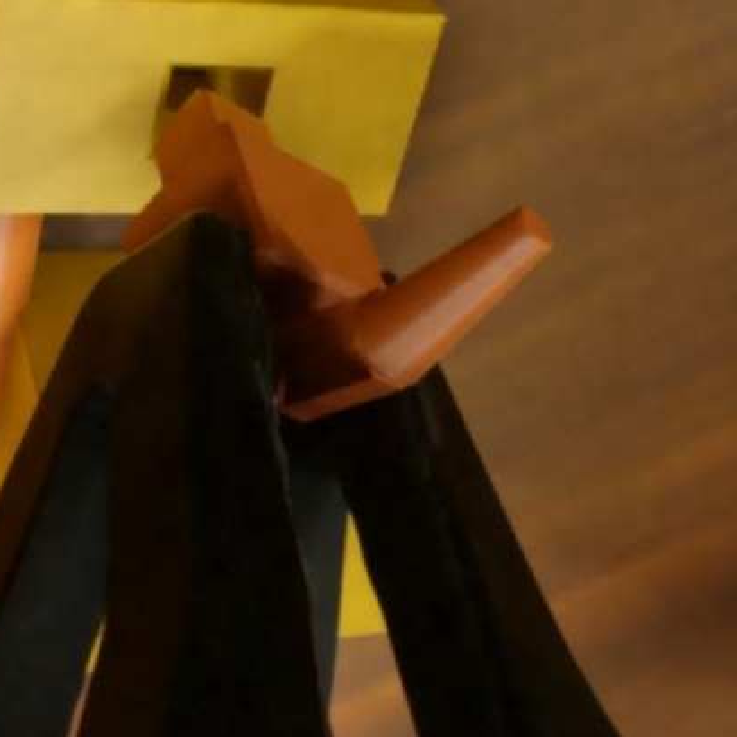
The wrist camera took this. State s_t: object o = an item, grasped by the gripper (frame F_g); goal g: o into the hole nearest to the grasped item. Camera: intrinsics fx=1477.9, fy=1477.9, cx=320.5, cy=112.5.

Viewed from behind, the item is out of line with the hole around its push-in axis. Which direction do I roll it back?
Counterclockwise

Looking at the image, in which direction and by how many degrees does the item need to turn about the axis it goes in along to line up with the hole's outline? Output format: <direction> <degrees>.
counterclockwise 26

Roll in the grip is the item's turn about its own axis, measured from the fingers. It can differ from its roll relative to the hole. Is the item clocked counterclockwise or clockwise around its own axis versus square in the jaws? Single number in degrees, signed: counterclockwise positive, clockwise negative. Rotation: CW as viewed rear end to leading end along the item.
-6

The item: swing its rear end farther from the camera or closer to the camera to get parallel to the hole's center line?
Closer

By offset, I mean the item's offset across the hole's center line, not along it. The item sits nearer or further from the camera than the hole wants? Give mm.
Nearer, 1.6 mm.

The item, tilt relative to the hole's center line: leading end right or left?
Right

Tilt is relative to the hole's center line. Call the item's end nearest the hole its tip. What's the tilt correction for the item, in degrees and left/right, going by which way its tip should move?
5° left
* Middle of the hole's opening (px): (210, 113)
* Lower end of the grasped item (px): (203, 118)
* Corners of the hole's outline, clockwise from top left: (171, 68), (267, 72), (247, 156), (153, 154)
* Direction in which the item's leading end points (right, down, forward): [-0.26, -0.60, 0.76]
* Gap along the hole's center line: 2.4 mm
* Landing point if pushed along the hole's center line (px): (197, 104)
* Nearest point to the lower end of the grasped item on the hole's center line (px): (216, 127)
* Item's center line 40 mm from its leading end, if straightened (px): (342, 407)
